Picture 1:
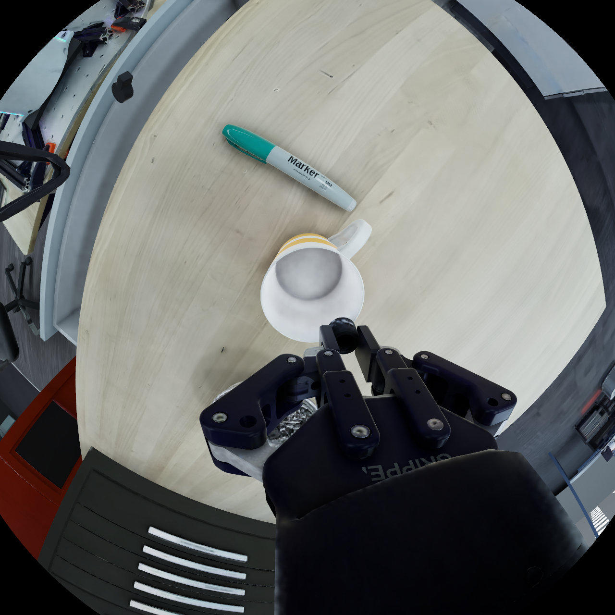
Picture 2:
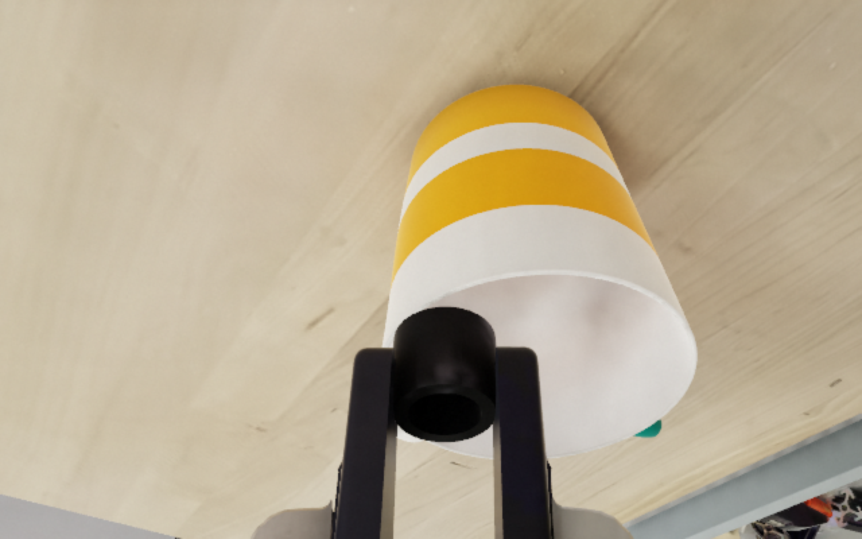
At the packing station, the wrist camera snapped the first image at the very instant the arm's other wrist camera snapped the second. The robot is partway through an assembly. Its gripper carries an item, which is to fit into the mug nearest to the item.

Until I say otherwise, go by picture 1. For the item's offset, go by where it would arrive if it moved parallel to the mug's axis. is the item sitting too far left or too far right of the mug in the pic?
too far right
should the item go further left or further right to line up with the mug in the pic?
further left
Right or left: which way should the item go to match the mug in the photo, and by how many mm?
Left, 14.6 mm
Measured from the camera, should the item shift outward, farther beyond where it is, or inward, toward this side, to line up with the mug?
Inward
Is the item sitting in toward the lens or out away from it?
out
